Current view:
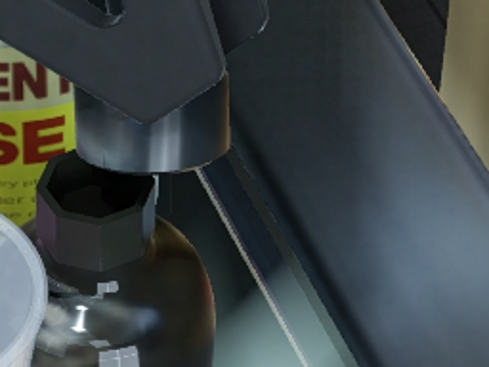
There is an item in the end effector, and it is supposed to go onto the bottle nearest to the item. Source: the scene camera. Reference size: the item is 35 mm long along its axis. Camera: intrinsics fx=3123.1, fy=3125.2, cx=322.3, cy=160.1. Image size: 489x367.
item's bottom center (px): (153, 152)
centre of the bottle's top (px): (95, 183)
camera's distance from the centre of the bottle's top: 45.0 cm
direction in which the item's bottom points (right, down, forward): [0.01, 0.94, 0.34]
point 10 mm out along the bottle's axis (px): (95, 132)
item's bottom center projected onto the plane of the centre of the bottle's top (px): (152, 182)
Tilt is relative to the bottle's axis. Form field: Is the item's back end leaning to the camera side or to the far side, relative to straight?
The back end leans 23° to the far side.
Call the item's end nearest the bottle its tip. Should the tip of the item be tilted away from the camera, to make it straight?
Yes
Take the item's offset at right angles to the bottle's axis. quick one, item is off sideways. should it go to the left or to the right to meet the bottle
to the left
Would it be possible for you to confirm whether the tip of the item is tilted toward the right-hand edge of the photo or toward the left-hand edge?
It is tilted toward the right-hand edge.
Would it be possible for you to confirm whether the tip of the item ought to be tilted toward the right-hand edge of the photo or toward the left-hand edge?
It ought to be tilted toward the left-hand edge.
